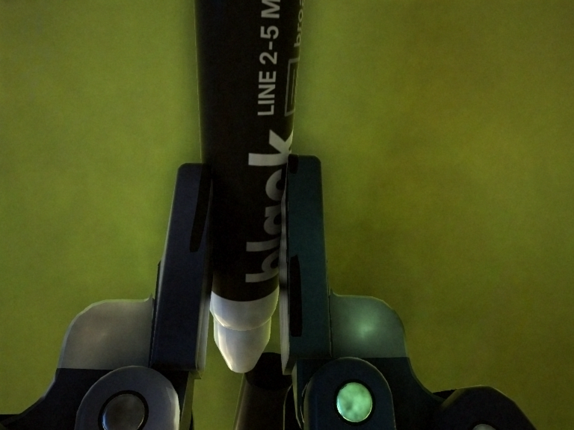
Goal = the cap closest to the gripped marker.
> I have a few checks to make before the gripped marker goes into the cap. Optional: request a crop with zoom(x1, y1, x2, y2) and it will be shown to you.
zoom(90, 140, 380, 430)
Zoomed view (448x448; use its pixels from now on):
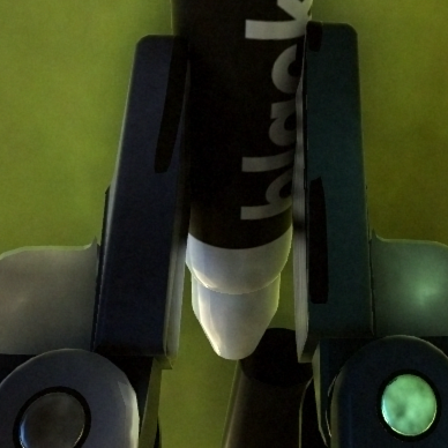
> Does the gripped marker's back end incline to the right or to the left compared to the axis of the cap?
left
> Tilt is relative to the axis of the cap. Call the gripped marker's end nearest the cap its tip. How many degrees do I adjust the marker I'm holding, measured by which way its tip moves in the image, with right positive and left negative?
-2.3°
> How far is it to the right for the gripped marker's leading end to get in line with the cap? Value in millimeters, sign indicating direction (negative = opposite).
8
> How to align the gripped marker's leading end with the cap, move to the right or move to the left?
right
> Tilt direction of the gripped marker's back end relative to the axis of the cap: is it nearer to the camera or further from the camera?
nearer
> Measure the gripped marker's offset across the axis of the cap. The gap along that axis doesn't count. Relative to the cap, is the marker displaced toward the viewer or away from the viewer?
Toward the viewer
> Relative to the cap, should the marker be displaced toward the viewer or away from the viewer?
Away from the viewer
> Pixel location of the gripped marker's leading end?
x=234, y=340
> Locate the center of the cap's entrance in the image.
x=280, y=356
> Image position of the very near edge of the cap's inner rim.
x=278, y=387
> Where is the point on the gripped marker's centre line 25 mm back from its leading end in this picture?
x=237, y=229
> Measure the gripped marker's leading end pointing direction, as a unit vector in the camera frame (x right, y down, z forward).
[-0.07, 0.87, 0.48]
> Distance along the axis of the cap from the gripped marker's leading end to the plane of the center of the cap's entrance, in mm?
5 mm
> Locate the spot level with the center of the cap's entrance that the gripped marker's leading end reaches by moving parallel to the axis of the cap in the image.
x=232, y=363
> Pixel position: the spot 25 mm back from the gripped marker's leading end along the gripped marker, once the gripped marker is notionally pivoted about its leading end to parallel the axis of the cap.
x=246, y=217
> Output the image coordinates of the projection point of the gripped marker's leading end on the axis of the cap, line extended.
x=283, y=334
